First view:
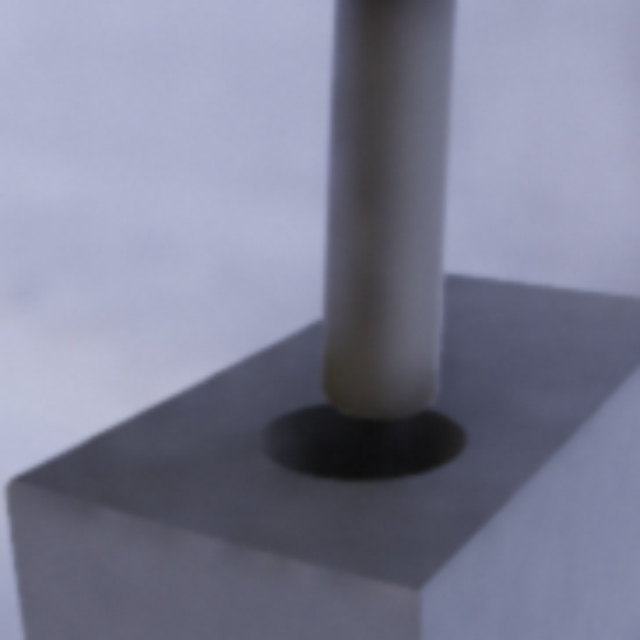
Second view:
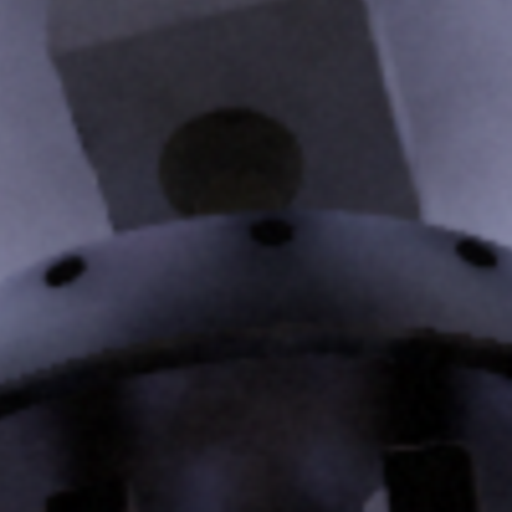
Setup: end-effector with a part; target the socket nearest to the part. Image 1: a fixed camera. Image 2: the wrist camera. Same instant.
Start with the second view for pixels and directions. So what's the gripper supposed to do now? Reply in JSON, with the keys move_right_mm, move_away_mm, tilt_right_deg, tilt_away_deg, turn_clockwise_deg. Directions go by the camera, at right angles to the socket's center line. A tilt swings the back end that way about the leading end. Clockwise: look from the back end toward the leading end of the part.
{"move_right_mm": -0.2, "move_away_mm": -2.1, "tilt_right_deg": 0, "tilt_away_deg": -4, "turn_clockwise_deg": 0}
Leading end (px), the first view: (378, 407)
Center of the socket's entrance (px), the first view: (362, 438)
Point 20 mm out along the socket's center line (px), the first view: (360, 136)
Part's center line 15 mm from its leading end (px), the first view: (387, 184)
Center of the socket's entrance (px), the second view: (231, 169)
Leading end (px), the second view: (236, 196)
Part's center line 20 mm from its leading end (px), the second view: (249, 345)
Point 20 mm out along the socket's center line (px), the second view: (243, 305)
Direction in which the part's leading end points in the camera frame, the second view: [-0.01, -0.66, 0.75]
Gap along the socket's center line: 1.5 mm
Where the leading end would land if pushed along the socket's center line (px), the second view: (235, 187)
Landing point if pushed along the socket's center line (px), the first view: (378, 428)
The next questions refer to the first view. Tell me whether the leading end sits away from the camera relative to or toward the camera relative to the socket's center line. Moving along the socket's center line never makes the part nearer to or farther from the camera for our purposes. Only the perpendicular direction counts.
Away
